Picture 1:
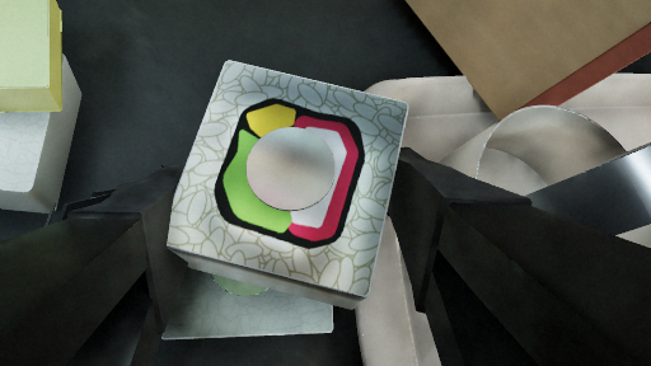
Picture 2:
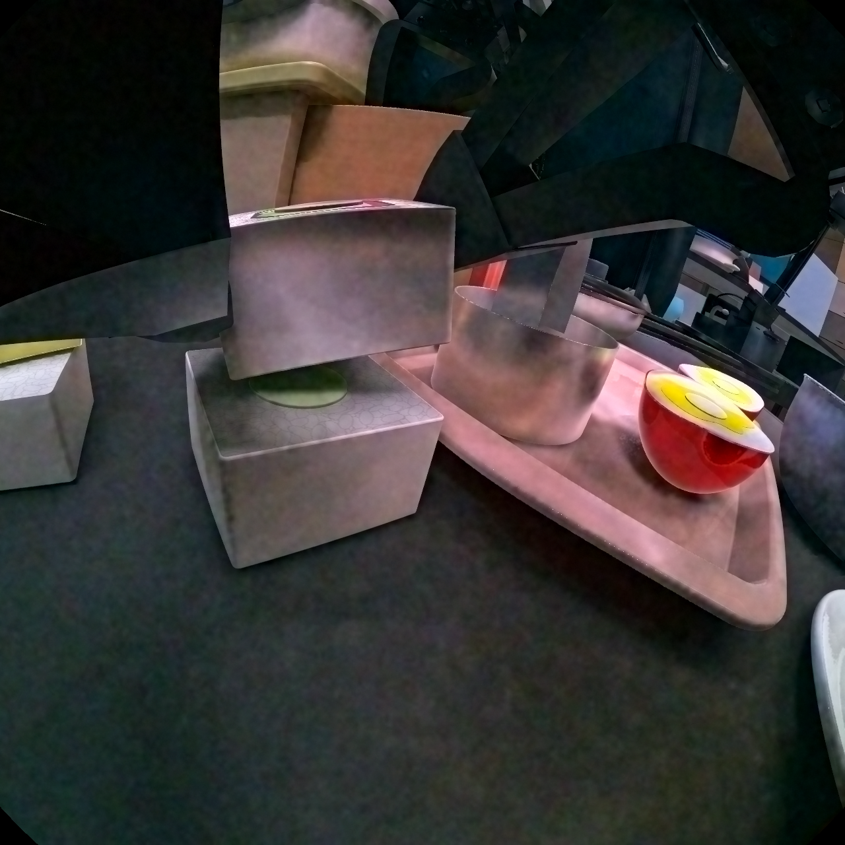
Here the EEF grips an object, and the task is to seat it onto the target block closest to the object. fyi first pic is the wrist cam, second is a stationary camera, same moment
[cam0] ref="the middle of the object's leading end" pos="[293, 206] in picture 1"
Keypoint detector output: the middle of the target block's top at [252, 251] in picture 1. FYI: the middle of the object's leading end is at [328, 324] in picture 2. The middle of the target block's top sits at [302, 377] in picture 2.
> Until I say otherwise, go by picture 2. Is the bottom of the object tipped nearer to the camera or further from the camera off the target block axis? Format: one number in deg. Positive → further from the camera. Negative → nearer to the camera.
+3
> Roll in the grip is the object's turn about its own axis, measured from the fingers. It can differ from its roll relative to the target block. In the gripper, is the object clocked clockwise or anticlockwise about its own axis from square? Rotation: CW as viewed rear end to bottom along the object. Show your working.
Across its bottom, its midline runs from [237, 340] to [415, 312]
Square in the fingers, that would run from [239, 349] to [404, 305]
So it's rolled about 16° clockwise
Answer: Clockwise
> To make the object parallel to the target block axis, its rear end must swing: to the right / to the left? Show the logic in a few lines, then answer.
Bottom at [328, 324]
20 mm back along its center line: [319, 224]
If it were straight, that would be at [345, 224]
The difference has a component of 25.1 px to the left
At about 5.41 px/mm, that's 25.1 / 5.41 = 4.6 mm
Its rear end leans asin(4.6 / 20) = 13° that way, so its bottom points to the right
Answer: Right
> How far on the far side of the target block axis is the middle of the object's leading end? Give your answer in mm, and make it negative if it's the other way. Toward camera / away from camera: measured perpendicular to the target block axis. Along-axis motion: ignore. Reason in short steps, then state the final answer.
Bottom at [328, 324], target block at [302, 377]
Gap along the axis ≈ 6.5 mm
Pushed straight on, it lands at [323, 354]
Its miss has a component of 24.9 px further from the camera
Scale that way ≈ 2.08 px/mm
Offset = 24.9 / 2.08 = 12.0 mm
Answer: +12.0
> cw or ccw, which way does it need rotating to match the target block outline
ccw
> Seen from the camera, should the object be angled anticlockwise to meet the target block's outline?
Yes
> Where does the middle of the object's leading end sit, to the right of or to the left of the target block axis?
Right
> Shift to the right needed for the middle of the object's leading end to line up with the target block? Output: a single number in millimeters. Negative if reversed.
-3.6
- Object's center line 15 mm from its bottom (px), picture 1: [292, 184]
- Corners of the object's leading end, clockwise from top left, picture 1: [240, 115], [389, 151], [354, 311], [187, 267]
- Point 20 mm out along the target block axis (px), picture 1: [266, 235]
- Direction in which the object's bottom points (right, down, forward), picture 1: [-0.04, 0.34, 0.94]
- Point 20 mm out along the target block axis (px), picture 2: [317, 264]
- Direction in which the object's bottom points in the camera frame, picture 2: [-0.01, 0.82, 0.58]
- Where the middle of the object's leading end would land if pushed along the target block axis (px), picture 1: [288, 213]
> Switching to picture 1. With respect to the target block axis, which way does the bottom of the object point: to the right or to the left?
Right
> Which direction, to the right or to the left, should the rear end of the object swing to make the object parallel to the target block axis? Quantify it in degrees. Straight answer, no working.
13° right
